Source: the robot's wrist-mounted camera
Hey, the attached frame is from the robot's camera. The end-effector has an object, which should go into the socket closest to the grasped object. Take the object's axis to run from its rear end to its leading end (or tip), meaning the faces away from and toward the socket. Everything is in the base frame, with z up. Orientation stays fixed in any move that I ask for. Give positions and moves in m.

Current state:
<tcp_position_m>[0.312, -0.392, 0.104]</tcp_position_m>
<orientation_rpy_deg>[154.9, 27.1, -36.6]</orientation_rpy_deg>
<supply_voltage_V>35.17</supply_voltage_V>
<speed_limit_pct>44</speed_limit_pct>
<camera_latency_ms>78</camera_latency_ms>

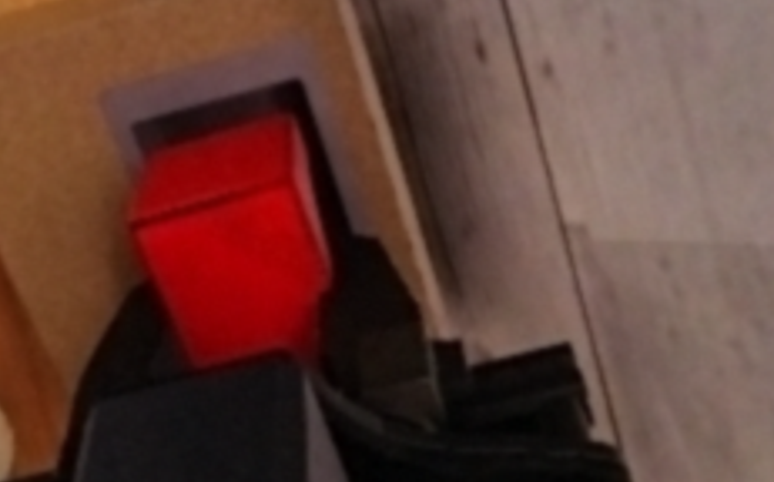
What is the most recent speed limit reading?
44%
